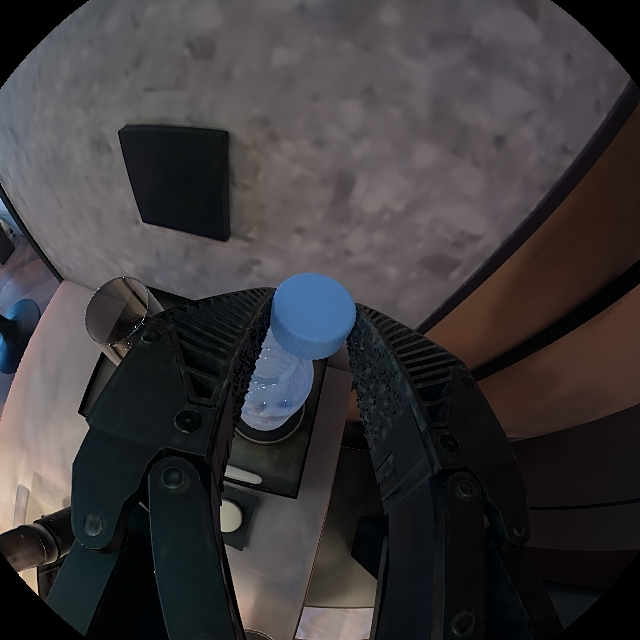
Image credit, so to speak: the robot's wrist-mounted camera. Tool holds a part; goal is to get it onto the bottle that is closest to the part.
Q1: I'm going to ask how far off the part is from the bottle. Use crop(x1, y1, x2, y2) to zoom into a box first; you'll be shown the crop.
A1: crop(210, 250, 410, 450)
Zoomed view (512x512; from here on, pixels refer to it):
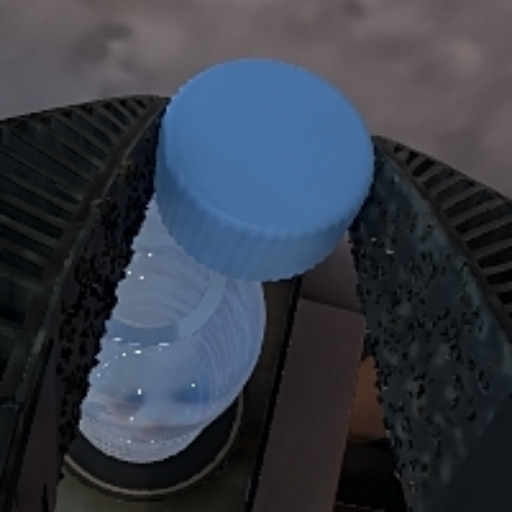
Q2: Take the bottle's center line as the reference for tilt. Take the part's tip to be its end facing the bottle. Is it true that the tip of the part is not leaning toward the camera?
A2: No
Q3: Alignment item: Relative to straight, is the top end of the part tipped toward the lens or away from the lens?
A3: The top end is tipped 4.6° away from the lens.
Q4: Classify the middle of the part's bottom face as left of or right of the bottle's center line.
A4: Right
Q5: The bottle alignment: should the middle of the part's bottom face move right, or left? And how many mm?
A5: 15 mm left
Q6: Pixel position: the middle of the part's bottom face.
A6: x=253, y=190
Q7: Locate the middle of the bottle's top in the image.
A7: x=150, y=249
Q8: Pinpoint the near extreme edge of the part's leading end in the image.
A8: x=237, y=279
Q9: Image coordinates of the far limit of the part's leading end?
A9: x=268, y=114
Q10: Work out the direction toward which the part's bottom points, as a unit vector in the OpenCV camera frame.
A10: [-0.21, 0.53, 0.82]
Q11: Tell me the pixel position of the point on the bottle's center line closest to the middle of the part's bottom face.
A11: x=156, y=175
